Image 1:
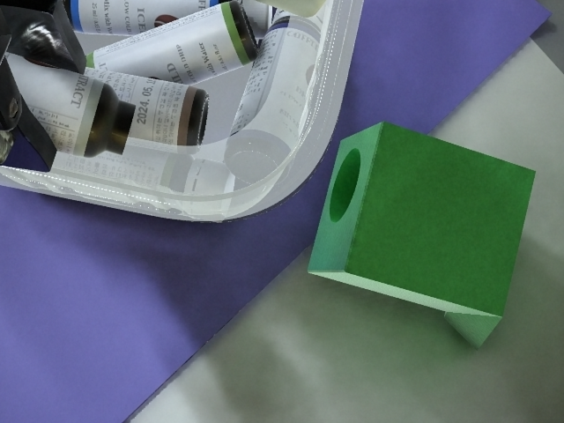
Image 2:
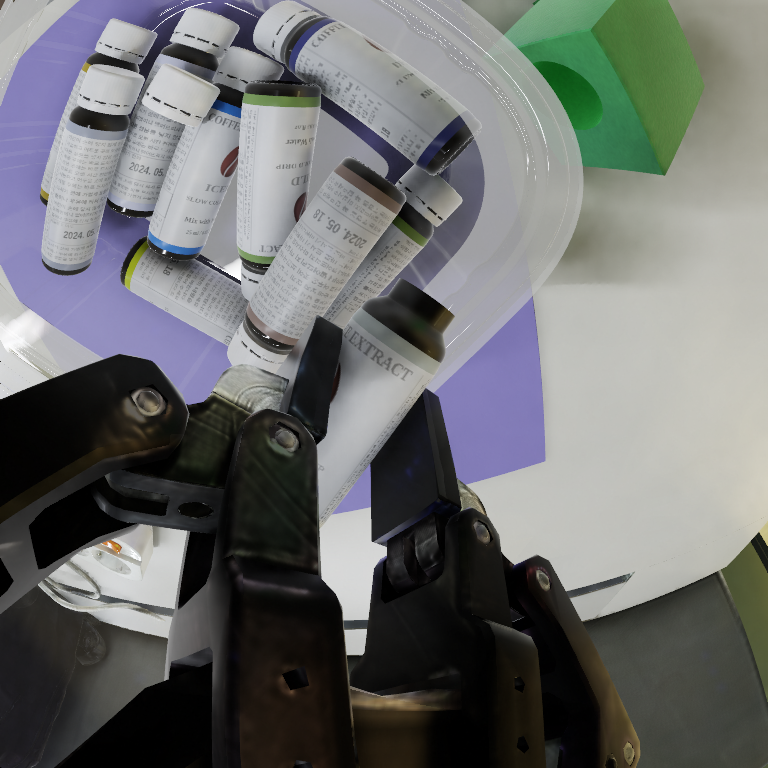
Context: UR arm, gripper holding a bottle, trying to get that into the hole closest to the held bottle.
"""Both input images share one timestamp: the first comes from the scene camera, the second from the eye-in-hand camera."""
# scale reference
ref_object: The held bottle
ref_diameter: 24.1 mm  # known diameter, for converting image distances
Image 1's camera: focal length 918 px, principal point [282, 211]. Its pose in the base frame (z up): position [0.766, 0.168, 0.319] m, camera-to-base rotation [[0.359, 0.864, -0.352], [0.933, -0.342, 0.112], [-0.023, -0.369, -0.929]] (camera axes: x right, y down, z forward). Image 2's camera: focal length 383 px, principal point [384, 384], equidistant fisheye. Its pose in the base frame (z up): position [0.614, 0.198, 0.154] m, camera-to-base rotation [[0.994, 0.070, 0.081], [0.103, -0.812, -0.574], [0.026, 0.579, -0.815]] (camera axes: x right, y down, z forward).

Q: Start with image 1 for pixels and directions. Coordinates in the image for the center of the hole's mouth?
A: [344, 185]
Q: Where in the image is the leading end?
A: [128, 130]
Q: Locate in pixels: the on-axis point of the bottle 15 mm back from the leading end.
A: [80, 115]
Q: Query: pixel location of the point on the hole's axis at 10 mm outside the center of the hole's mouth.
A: [315, 176]
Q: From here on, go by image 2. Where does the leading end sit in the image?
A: [427, 297]
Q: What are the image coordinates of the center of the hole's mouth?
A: [561, 96]
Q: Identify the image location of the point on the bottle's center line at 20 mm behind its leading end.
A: [379, 365]
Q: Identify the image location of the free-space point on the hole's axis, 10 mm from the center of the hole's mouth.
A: [546, 117]
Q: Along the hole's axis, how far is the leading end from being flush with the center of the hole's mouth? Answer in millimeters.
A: 70 mm
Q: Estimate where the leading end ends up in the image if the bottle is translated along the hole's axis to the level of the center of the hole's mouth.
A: [565, 105]
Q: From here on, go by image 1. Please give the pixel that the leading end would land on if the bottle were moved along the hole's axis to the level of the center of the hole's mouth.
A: [341, 195]
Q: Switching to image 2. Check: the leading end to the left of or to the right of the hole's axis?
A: right
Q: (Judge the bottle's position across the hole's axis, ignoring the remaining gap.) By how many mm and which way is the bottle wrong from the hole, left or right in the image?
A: 2 mm right
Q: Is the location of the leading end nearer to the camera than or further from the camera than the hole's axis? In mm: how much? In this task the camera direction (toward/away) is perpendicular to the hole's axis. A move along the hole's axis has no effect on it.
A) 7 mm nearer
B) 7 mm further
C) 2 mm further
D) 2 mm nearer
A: C
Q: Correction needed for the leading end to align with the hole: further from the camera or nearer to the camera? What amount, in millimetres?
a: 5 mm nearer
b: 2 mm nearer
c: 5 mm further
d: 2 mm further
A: b
